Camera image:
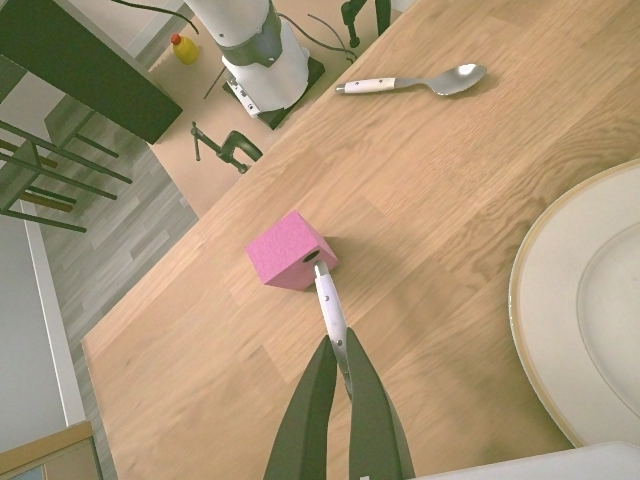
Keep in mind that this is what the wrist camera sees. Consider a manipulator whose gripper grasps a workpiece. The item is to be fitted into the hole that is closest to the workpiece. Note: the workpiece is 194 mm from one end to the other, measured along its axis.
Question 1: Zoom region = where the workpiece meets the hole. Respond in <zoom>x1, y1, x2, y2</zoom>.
<zoom>260, 230, 360, 330</zoom>
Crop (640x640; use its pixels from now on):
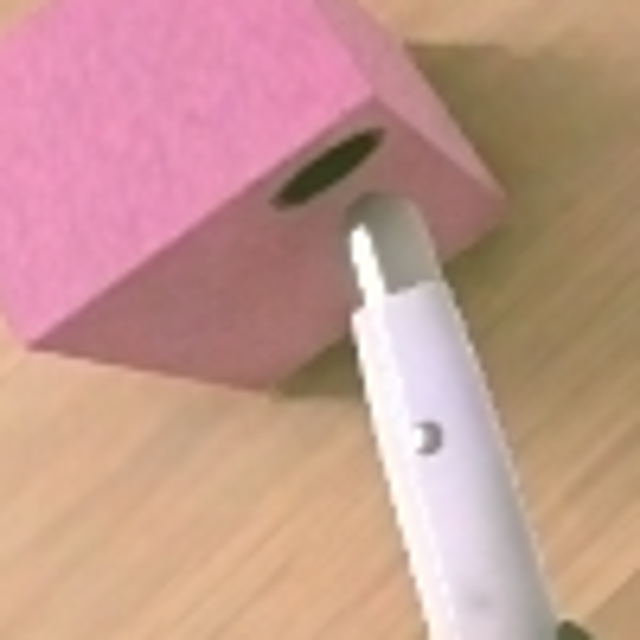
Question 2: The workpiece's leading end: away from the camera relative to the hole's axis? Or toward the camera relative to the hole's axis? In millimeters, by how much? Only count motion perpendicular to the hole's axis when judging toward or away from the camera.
Unclear from this view: probably between 6.0 mm toward and 5.0 mm away. A closer look or another angle would help.
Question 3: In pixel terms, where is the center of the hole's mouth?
[329, 168]
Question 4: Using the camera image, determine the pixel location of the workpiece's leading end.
[368, 193]
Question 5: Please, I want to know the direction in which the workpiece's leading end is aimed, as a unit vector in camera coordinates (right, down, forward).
[-0.27, -0.87, 0.41]
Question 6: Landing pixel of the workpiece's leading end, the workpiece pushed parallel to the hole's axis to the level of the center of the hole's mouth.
[349, 163]
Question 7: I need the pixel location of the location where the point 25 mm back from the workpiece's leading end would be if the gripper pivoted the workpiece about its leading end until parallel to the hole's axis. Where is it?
[471, 351]
